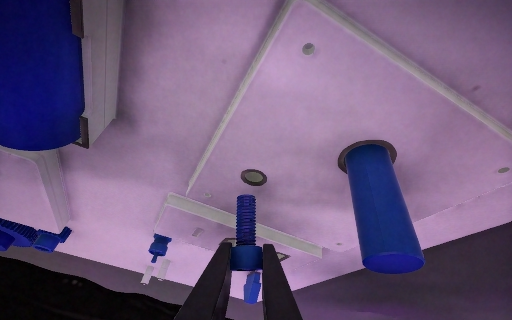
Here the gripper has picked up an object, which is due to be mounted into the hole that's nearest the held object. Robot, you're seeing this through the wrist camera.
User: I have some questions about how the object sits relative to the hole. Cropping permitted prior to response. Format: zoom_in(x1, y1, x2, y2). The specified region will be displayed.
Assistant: zoom_in(170, 130, 340, 300)
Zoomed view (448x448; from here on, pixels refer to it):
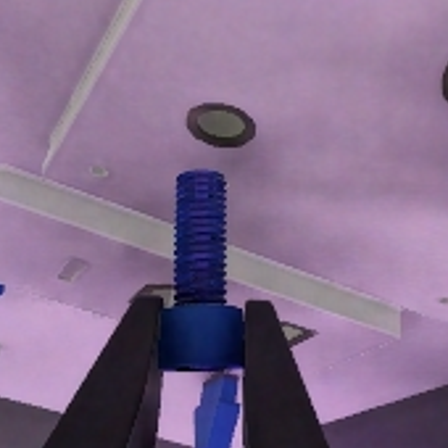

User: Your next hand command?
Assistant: Tilt the object's tail end 10° left and 14° toward the camera, pivoting on its leading end. Shift the object 1.8 mm right and 2.4 mm away from the camera. Then slide it straight in.

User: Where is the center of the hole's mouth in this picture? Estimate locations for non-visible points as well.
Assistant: (220, 126)

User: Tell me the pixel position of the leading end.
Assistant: (201, 177)

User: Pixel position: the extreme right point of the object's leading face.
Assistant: (226, 177)

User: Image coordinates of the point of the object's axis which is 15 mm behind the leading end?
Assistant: (202, 272)

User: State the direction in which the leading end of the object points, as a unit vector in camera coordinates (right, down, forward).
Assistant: [-0.03, -0.89, 0.46]

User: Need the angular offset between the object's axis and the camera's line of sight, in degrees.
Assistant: 71

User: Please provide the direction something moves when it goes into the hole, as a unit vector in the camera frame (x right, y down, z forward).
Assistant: [0.12, -0.74, 0.67]

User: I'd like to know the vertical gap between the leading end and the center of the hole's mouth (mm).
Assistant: 13.0

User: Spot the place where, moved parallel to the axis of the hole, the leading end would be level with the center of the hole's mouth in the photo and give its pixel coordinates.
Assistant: (212, 116)
